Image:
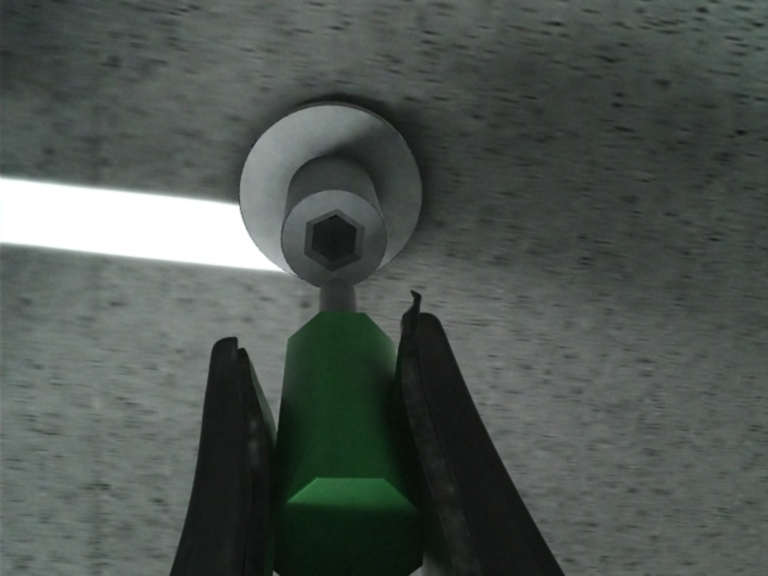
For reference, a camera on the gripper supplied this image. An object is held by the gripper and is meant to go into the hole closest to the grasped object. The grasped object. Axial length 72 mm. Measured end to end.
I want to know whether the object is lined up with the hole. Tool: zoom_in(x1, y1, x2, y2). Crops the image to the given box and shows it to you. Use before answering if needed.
zoom_in(290, 160, 520, 390)
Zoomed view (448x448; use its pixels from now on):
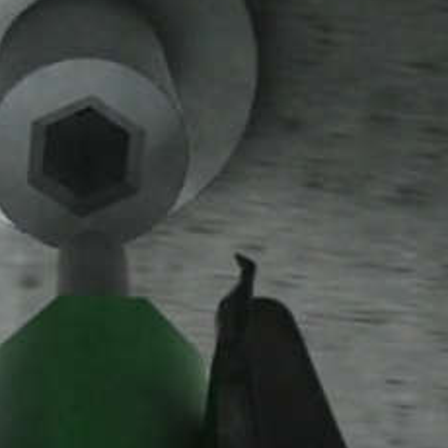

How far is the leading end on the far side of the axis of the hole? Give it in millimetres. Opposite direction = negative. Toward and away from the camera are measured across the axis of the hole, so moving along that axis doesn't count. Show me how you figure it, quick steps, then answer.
Leading end at (91, 239), hole at (86, 157)
Gap along the axis ≈ 11.0 mm
Pushed straight in, it lands at (89, 201)
Its miss has a component of 44.2 px to the far side
Scale that way ≈ 8.86 px/mm
Offset = 44.2 / 8.86 = 5.0 mm
=> 5.0

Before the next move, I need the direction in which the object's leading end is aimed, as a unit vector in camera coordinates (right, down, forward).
[-0.08, -0.37, 0.93]

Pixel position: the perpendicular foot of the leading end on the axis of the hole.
(88, 192)

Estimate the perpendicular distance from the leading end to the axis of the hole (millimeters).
5.0 mm
